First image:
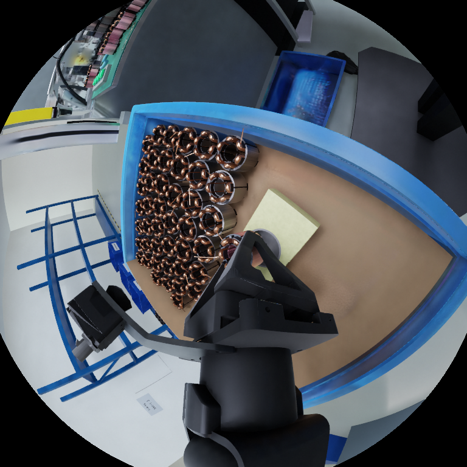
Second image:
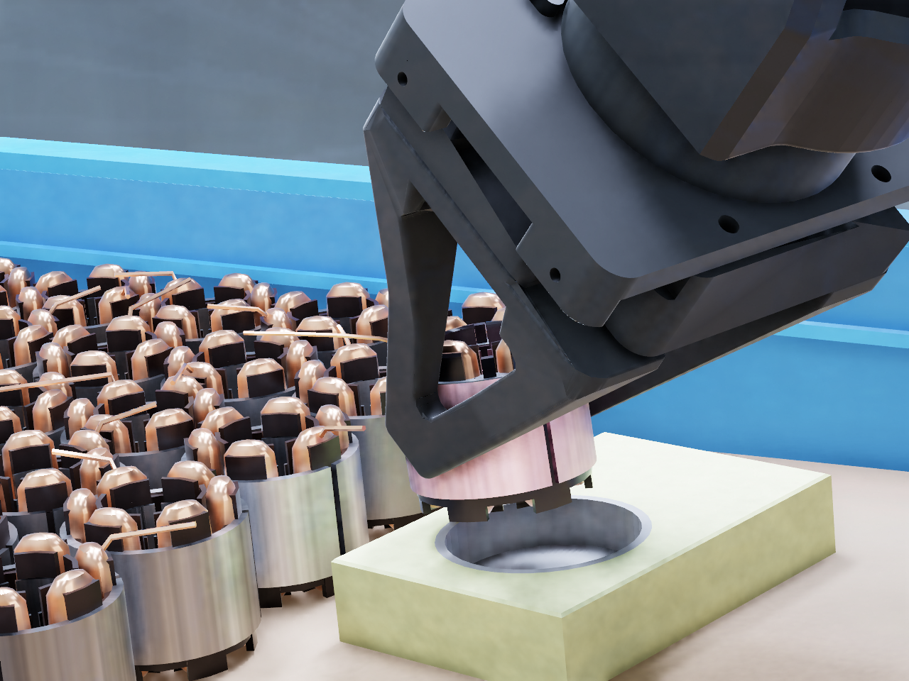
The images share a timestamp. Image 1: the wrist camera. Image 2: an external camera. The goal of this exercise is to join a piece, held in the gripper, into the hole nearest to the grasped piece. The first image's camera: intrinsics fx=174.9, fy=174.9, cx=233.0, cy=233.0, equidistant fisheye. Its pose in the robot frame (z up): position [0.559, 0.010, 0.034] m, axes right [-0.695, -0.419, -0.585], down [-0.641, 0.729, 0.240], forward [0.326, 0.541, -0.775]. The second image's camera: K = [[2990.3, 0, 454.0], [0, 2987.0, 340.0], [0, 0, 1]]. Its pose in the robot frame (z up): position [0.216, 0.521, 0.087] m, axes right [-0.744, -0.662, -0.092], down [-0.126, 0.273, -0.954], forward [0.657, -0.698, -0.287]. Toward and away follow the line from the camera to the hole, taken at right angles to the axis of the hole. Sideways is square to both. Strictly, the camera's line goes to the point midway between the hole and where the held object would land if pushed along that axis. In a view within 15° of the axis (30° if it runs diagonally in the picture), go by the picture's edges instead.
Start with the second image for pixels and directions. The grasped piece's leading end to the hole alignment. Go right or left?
Right

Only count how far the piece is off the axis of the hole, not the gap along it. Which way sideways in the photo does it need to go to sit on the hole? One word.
right

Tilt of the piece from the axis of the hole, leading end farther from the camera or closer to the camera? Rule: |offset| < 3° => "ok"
Closer

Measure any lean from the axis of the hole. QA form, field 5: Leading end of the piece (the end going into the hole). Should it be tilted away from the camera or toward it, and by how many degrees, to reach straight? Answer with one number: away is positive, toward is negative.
5°

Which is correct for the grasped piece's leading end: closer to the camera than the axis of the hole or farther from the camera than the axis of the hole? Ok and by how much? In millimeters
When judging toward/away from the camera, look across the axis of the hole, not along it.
3 mm farther

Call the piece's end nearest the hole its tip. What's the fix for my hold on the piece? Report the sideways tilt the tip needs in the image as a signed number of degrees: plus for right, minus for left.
-3°

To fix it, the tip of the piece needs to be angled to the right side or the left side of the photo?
It needs to be angled to the left side.
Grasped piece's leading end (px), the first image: (252, 247)
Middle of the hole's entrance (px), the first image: (262, 248)
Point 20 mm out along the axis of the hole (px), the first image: (252, 255)
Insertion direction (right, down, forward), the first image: [0.58, -0.24, 0.78]
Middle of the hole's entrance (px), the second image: (543, 532)
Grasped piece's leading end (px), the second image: (507, 496)
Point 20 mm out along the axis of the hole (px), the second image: (534, 437)
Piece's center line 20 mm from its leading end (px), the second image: (492, 399)
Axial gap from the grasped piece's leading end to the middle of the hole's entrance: 7 mm
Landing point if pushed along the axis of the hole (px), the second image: (510, 530)
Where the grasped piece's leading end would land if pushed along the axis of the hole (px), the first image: (256, 245)
